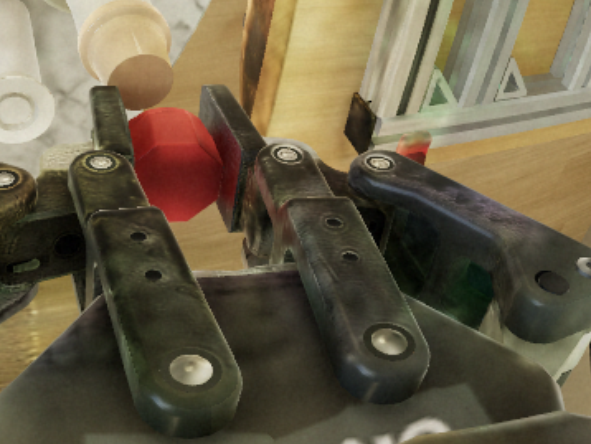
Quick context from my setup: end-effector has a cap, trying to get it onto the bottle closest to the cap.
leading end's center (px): (162, 147)
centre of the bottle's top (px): (140, 83)
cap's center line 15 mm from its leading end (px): (172, 186)
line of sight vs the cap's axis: 37.3 degrees
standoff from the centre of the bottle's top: 16.5 mm
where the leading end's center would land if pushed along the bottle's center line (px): (146, 108)
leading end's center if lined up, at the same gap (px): (156, 122)
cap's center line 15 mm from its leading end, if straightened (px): (178, 189)

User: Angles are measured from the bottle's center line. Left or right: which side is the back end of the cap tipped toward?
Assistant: Left

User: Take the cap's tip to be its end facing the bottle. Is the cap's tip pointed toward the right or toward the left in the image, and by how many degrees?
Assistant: Toward the right, 3.4°

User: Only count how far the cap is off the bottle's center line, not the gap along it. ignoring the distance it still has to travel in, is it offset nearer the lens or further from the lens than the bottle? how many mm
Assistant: further from the lens, 8.3 mm

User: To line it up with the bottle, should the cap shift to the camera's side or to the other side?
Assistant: the camera's side

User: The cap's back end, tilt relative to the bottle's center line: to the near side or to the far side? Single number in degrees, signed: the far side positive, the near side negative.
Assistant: -5.7

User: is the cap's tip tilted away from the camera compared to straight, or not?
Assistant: yes
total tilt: 6.6 degrees
